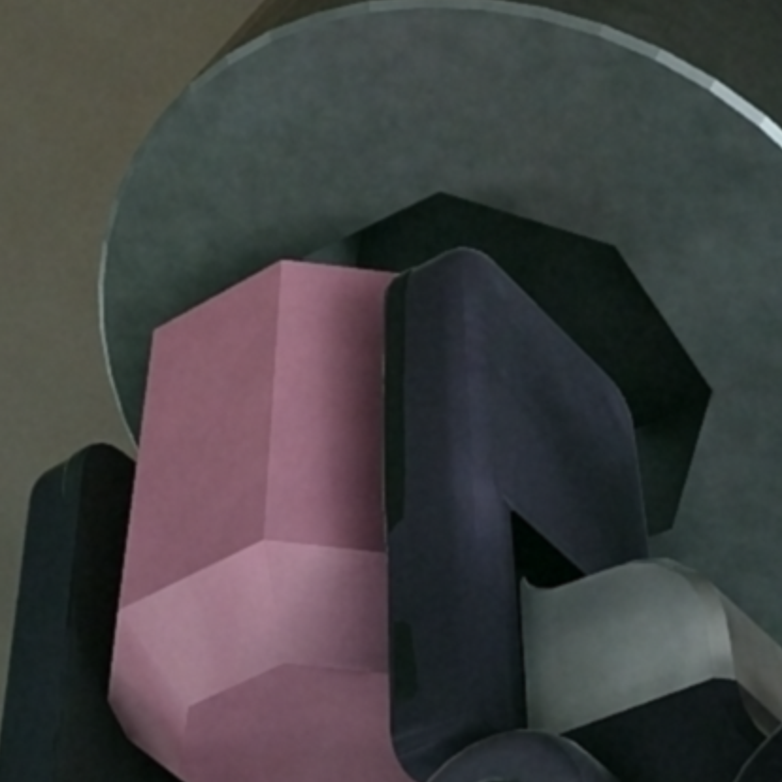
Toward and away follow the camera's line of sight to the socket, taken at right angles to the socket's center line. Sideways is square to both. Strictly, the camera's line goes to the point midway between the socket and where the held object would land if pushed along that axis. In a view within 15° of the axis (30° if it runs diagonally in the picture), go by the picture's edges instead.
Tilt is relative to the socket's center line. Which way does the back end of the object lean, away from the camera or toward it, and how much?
Away from the camera, 4 degrees.
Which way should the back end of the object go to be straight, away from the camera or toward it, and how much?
Toward the camera, 4 degrees.
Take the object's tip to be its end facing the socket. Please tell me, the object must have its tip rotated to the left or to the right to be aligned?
To the right.
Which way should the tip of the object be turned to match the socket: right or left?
Right
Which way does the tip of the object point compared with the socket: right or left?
Left
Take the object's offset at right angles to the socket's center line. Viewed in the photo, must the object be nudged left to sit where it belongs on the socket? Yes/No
No
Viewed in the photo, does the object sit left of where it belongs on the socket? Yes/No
Yes
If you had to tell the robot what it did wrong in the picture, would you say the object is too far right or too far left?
I'd say it's too far left.
